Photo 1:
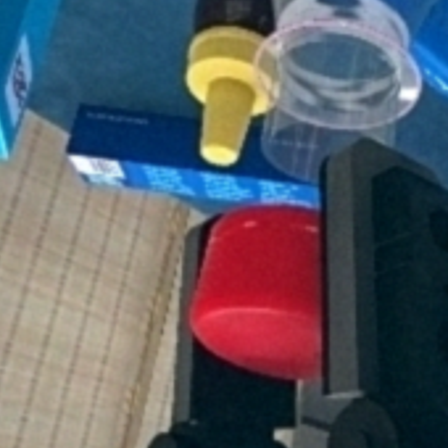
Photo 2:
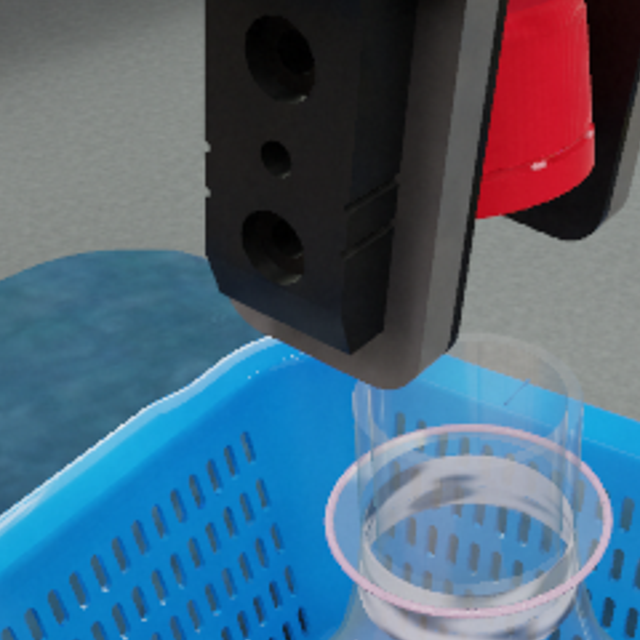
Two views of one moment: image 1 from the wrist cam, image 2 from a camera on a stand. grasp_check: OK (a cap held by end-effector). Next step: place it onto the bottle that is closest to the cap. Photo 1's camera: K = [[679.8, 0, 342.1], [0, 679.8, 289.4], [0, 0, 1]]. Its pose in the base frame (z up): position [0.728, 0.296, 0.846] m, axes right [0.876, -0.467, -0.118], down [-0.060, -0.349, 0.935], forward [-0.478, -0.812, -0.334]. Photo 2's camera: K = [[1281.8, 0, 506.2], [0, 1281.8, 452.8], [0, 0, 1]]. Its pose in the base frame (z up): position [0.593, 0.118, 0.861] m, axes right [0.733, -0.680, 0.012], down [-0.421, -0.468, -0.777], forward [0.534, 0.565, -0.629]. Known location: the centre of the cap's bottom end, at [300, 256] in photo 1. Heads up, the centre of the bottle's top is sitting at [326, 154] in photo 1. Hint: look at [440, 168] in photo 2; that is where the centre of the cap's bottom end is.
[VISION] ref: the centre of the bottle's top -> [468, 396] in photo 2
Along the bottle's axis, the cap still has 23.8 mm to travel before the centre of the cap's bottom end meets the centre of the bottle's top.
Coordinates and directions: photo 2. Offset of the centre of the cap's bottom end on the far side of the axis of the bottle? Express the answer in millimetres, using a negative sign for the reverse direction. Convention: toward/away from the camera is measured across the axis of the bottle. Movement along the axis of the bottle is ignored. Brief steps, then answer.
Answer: Photo 2: leading end at [440, 168], bottle at [468, 396]
Photo 1: leading end at [300, 256], bottle at [326, 154]
Let g be the gap along the axis, d the offset away from photo 2's camera, and s the offset to the right in photo 2
s ≈ -2.5 mm
In photo 2 it looks 22.6 mm out along the axis: 0.8 g + 0.59 d + 0.01 s = 22.6
In photo 1 it looks 17.3 mm out along the axis: 0.86 g - 0.5 d + 0.06 s = 17.3
Solving: g = 23.8 mm, d = 6.1 mm
=> 6.1

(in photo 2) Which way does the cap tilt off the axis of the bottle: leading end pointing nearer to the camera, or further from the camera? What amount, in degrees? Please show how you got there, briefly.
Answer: If it were straight, the cap would be seen about 64° from end-on
It's seen about 71° from end-on
Its tail end leans 71 - 64 = 7° further from the camera, so its leading end points nearer to the camera
=> Nearer, 7°
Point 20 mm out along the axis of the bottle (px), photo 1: [312, 251]
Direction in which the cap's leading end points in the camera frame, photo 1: [0.16, -0.87, 0.47]
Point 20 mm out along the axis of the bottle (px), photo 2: [466, 231]
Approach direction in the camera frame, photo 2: [-0.01, 0.78, 0.63]
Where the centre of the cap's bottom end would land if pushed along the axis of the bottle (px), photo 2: [444, 364]
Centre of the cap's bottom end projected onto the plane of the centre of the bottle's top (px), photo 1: [319, 135]

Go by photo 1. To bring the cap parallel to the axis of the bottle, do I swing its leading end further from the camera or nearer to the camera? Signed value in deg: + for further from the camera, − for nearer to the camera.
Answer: -8
